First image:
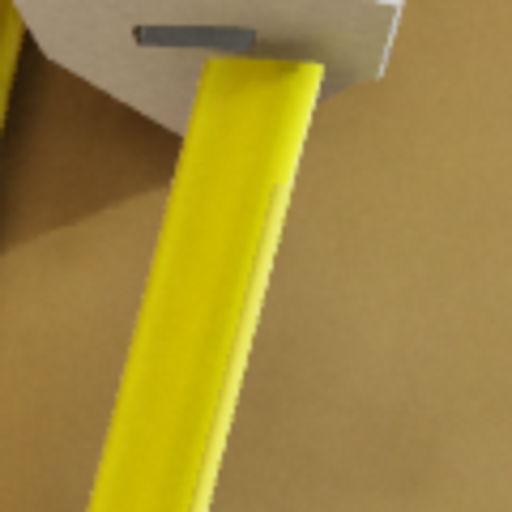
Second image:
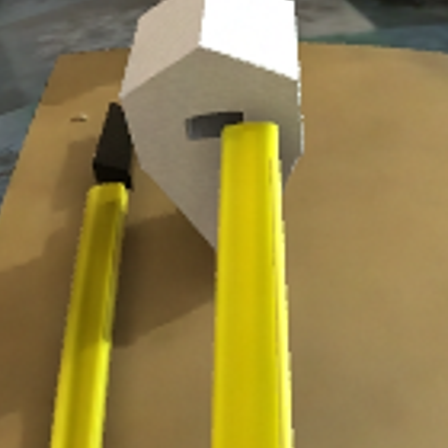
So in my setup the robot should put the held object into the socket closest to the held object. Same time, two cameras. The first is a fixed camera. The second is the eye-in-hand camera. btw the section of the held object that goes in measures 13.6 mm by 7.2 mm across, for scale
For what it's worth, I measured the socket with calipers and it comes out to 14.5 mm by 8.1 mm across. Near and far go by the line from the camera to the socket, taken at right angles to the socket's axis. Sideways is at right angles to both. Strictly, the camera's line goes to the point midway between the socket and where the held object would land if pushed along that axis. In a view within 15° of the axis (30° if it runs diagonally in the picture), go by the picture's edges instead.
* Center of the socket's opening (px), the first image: (193, 37)
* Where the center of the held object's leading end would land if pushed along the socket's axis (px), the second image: (250, 126)
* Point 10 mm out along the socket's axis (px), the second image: (213, 149)
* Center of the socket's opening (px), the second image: (214, 125)
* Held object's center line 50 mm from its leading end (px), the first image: (157, 458)

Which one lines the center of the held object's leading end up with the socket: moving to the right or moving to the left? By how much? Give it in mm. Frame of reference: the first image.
Left, 9 mm

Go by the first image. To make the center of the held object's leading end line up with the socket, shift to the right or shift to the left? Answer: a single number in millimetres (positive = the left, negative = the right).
+9
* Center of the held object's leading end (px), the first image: (262, 65)
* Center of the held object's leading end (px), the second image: (249, 132)
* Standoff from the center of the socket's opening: 3 mm
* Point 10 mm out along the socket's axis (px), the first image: (172, 117)

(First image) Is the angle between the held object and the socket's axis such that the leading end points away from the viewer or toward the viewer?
Toward

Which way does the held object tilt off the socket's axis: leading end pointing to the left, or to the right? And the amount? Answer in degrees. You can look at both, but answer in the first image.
Left, 1°
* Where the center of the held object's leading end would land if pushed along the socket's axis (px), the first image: (268, 44)
